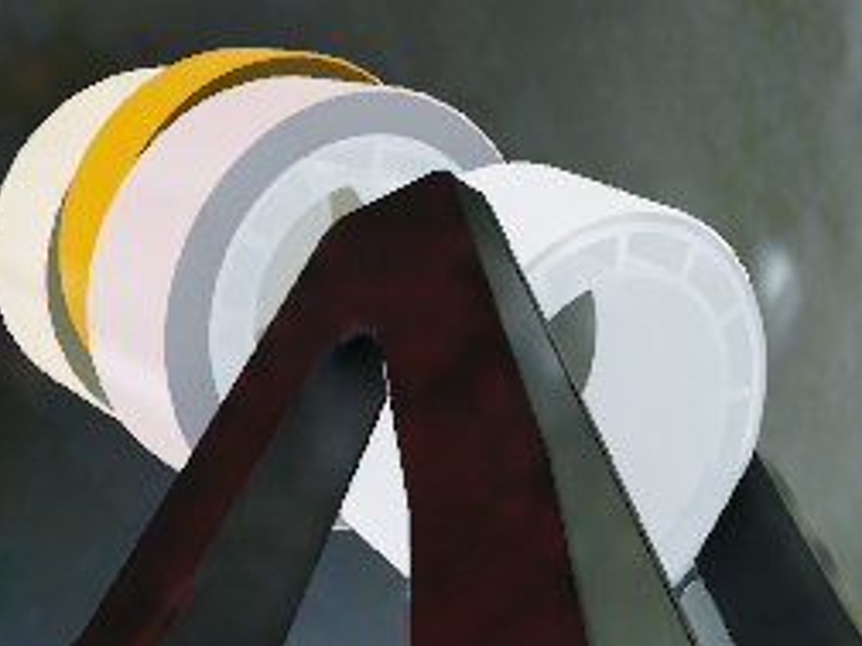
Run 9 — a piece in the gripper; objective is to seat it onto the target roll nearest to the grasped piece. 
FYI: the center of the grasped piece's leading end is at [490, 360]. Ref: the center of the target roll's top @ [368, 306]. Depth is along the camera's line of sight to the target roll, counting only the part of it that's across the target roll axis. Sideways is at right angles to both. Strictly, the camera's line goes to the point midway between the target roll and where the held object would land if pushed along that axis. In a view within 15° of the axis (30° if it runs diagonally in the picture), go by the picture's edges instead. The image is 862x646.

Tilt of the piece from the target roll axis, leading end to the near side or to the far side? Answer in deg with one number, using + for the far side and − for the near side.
+0.8
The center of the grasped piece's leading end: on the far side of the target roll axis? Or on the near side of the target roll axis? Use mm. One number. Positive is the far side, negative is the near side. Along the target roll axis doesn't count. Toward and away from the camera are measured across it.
+3.1
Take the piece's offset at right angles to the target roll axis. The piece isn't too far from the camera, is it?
Yes, it is.
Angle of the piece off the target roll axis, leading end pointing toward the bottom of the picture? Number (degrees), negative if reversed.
-6.5
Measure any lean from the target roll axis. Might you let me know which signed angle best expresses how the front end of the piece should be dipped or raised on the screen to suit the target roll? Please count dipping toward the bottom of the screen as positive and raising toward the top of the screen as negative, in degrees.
+6.5°
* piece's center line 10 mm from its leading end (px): [557, 399]
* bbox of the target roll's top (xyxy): [159, 87, 536, 532]
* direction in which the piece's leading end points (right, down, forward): [-0.60, -0.12, 0.79]
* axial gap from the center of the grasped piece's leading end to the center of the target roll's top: 16.3 mm
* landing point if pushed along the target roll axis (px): [388, 323]
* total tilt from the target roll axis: 6.5°
